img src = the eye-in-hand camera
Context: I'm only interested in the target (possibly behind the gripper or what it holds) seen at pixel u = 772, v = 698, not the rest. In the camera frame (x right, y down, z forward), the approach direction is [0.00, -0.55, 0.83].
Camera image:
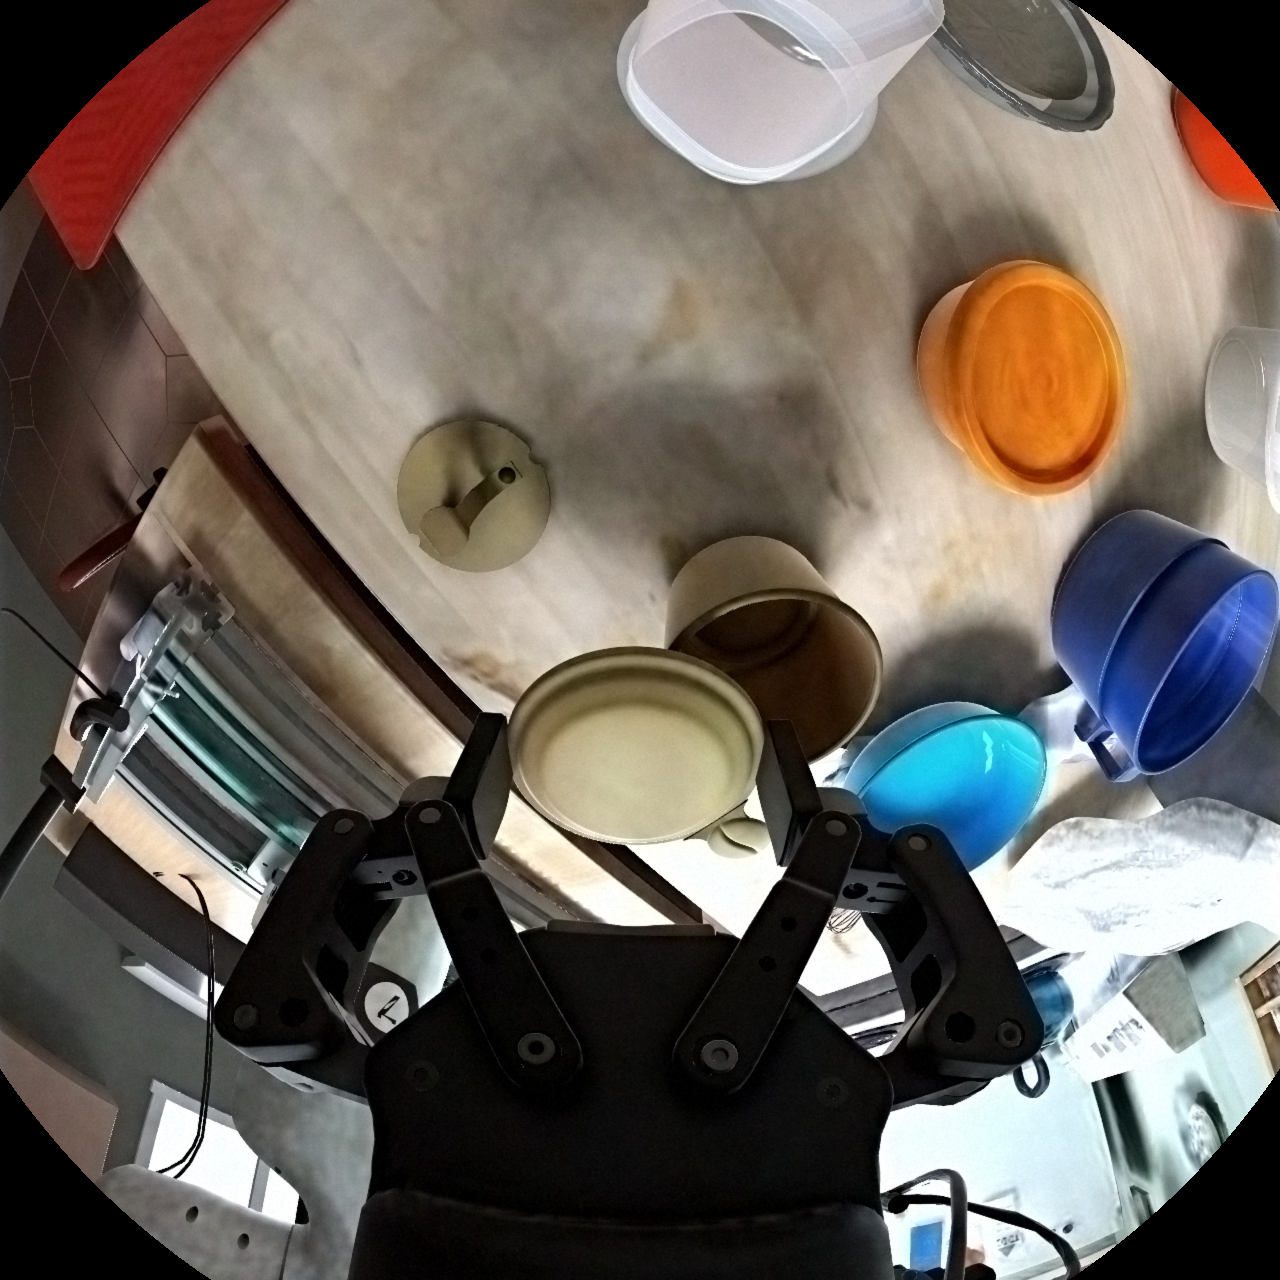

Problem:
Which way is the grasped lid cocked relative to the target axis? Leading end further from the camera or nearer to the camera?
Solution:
Further
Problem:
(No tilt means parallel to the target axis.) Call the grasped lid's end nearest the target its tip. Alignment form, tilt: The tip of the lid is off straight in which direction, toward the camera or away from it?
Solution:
The tip is off straight by 4° away from the camera.
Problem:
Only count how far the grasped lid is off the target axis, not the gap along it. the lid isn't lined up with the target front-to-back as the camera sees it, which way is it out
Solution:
back, away from the camera
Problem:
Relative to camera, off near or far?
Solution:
Far
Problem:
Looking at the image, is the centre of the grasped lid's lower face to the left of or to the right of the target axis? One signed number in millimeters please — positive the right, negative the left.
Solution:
-41.8
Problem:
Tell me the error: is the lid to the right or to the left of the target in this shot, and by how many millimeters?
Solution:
To the left, 41.8 millimeters
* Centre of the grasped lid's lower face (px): (635, 758)
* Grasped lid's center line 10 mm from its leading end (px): (635, 782)
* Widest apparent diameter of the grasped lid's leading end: 259 px
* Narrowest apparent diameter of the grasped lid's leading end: 193 px
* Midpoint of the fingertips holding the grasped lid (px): (636, 725)
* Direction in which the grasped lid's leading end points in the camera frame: [0.00, -0.50, 0.87]
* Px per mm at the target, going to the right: 3.4
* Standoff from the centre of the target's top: 11.0 mm
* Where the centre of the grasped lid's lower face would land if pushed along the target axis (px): (635, 732)
